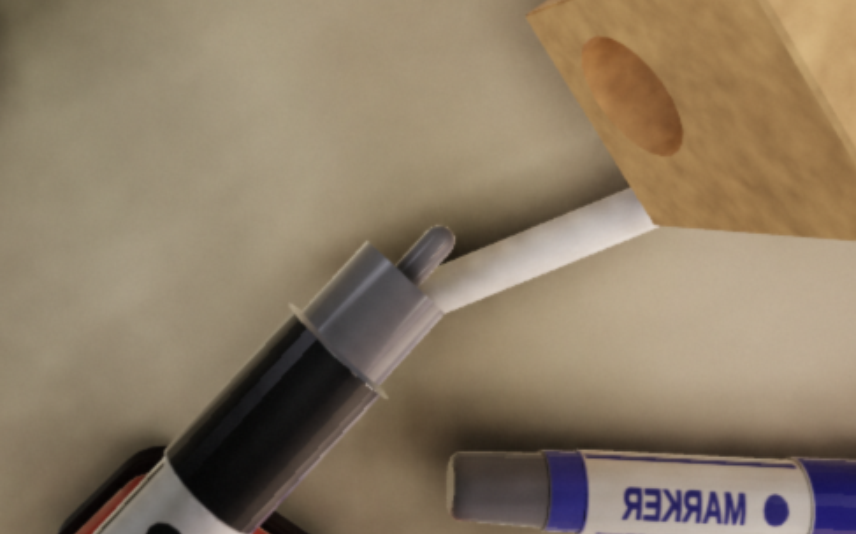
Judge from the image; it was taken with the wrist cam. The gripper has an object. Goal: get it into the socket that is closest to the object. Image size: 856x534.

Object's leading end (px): (450, 229)
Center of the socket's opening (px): (630, 96)
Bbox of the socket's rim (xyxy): [581, 35, 683, 156]
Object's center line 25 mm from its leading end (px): (333, 355)
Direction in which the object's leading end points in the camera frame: [0.68, -0.73, 0.08]
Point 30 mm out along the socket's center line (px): (471, 211)
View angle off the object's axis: 86°
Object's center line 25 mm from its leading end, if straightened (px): (310, 329)
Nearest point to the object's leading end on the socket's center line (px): (458, 220)
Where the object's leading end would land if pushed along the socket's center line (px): (615, 109)
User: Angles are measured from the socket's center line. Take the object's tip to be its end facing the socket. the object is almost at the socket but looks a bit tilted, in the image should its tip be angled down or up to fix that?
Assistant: its tip should be angled down.
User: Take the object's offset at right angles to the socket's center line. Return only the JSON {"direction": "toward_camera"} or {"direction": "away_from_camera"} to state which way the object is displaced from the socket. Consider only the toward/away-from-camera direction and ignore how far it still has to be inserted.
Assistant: {"direction": "away_from_camera"}
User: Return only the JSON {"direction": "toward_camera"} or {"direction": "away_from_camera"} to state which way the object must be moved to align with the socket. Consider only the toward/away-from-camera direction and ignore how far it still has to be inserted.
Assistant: {"direction": "toward_camera"}
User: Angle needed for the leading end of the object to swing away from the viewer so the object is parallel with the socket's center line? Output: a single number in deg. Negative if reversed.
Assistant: 10
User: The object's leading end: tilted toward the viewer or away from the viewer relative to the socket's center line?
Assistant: Toward
